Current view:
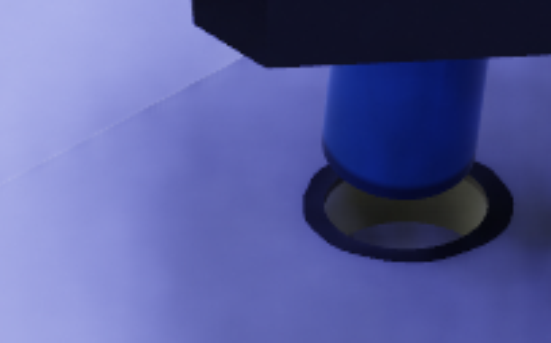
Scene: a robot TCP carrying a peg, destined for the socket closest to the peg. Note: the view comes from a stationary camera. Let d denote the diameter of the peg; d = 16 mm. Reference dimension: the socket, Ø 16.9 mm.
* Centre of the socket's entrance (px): [406, 203]
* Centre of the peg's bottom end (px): [398, 147]
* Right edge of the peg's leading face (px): [475, 152]
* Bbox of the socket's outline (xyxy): [323, 158, 487, 248]
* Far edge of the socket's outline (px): [406, 158]
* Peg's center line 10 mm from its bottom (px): [407, 78]
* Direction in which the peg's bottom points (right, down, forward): [-0.12, 0.72, 0.68]
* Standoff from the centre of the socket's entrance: 9.9 mm
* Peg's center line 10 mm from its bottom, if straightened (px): [399, 65]

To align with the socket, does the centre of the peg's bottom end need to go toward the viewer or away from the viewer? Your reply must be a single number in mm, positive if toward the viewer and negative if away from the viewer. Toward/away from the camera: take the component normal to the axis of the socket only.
-4.7

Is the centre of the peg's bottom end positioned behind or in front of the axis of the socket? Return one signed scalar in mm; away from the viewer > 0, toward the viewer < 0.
-4.7

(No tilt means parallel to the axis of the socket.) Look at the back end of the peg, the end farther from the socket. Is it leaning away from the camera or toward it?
Toward it

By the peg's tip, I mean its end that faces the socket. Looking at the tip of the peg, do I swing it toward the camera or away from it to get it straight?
Toward

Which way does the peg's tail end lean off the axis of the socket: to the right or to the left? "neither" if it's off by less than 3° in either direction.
Right

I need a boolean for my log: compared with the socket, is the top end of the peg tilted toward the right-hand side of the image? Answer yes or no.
yes

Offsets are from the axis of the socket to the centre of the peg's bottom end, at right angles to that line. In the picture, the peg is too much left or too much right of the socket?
Too much left

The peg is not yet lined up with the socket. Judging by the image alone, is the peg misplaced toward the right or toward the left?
Toward the left
